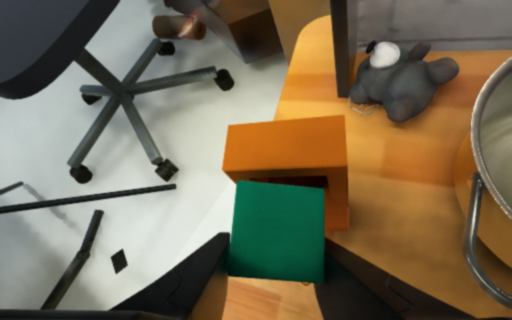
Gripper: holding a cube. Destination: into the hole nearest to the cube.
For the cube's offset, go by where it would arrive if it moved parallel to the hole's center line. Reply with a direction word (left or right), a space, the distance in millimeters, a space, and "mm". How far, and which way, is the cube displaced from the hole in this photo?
left 7 mm

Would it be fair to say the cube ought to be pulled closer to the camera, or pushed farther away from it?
pushed

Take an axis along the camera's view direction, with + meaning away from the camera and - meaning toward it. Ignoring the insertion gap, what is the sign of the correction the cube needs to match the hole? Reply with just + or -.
+

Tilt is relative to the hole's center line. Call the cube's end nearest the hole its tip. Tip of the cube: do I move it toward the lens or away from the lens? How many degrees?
Away from the lens, 5°

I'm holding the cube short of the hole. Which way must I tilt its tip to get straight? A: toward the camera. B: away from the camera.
B
